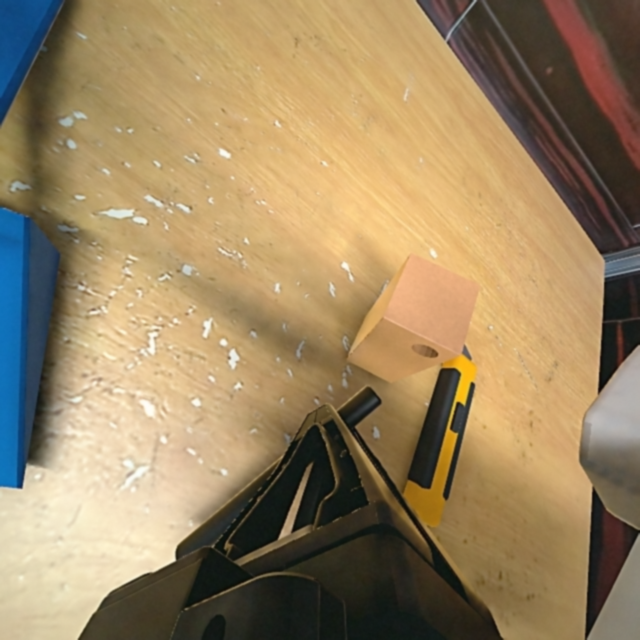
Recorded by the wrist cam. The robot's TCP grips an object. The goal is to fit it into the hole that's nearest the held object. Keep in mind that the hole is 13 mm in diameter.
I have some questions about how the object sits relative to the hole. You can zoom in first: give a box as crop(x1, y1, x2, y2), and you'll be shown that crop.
crop(270, 320, 440, 490)
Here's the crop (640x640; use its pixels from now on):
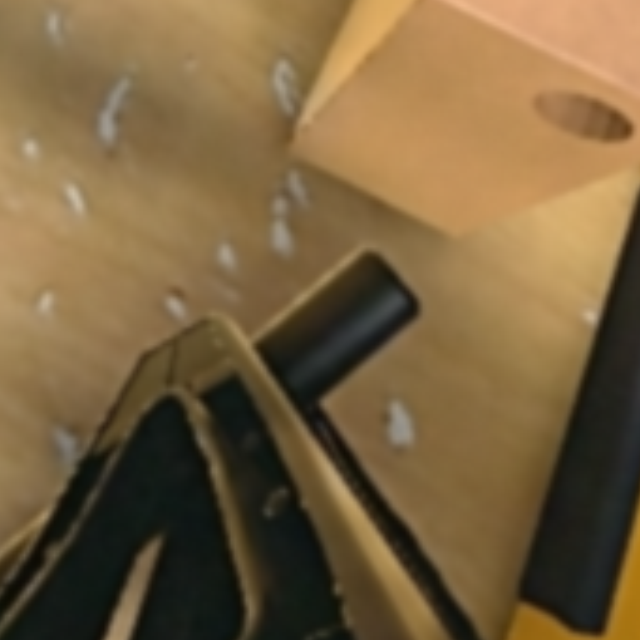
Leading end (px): [397, 275]
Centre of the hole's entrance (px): [582, 116]
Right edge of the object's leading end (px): [427, 310]
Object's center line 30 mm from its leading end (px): [217, 427]
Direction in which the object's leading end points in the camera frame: [0.77, -0.64, 0.03]
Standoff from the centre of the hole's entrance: 28.5 mm
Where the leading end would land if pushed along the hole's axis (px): [471, 87]
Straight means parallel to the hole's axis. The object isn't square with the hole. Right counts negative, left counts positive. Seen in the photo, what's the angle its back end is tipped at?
27.6°
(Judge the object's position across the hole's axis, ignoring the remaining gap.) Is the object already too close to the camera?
No
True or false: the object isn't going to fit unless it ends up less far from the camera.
True
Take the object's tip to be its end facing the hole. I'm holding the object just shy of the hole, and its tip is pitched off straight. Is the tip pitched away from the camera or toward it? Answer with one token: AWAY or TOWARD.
TOWARD
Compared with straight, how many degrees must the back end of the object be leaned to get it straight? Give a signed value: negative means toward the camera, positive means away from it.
-10.7°
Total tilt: 29.5°
